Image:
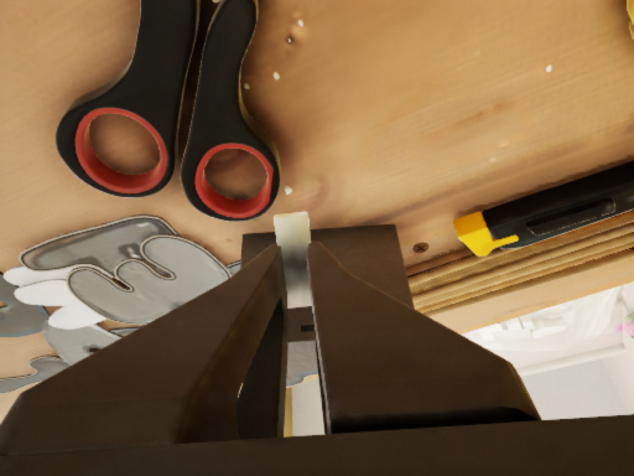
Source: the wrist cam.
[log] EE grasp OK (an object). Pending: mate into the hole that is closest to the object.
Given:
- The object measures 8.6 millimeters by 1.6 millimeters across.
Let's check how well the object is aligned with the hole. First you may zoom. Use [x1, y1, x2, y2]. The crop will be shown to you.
[190, 180, 440, 430]
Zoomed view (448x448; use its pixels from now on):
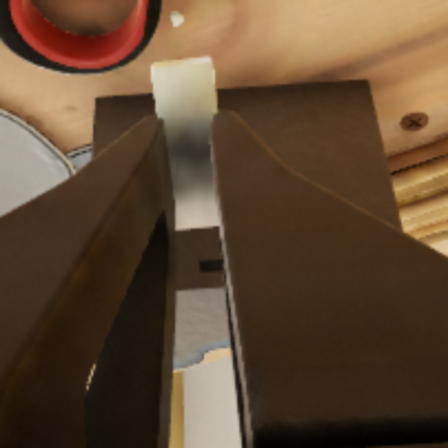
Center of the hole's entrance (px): (225, 265)
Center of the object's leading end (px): (201, 225)
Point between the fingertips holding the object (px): (193, 150)
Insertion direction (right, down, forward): [0.03, 0.66, 0.75]
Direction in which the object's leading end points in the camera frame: [0.08, 0.81, 0.58]
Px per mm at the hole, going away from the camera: 4.8
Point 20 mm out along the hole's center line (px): (220, 203)
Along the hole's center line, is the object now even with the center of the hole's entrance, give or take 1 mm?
No
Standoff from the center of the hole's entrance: 27 mm
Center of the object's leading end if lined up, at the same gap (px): (218, 179)
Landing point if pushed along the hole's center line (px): (210, 307)
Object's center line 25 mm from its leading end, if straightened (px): (189, 120)
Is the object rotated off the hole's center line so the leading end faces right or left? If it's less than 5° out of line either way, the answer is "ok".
ok
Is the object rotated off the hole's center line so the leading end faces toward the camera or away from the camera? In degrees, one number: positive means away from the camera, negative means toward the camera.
-13.5
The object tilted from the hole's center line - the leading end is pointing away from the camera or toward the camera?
Toward
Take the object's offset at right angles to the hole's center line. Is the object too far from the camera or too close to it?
Too close to the camera, by 8 mm.
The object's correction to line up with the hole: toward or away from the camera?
Away
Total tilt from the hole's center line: 13.6°
